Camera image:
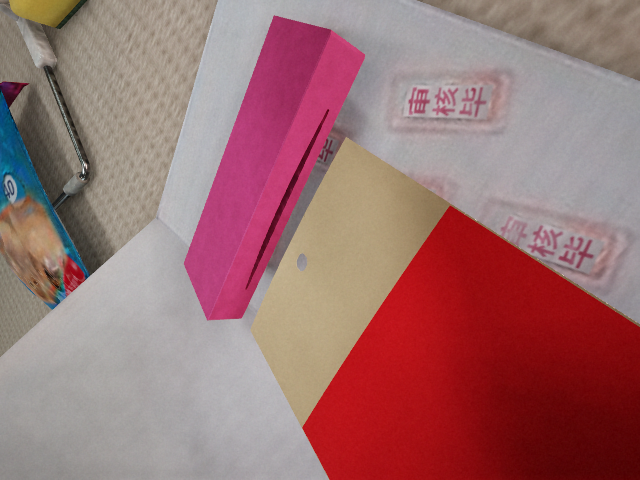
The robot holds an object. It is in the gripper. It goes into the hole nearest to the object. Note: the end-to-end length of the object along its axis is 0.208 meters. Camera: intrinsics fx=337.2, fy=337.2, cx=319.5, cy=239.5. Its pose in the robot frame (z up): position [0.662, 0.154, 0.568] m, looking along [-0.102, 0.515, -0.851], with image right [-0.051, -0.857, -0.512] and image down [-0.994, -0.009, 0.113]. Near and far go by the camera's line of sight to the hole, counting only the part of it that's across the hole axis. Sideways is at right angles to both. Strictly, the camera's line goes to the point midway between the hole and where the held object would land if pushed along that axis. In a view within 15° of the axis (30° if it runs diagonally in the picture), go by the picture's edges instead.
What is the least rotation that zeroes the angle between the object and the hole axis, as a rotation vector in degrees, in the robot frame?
[-1, 1, 1]
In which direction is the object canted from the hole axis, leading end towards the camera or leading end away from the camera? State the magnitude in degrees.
towards, 1°
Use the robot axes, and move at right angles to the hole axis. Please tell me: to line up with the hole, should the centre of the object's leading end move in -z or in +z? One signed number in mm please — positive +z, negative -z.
-4.0
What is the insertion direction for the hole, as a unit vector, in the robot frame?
[0.50, 0.79, -0.36]
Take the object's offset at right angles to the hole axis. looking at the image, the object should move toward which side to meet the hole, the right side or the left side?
the right side
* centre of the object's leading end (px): (290,244)
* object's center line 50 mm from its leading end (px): (404,383)
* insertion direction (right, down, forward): [-0.51, -0.55, 0.66]
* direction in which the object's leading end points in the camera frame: [-0.52, -0.56, 0.64]
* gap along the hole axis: 17.6 mm
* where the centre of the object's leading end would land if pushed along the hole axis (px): (266,215)
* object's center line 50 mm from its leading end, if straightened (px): (403,381)
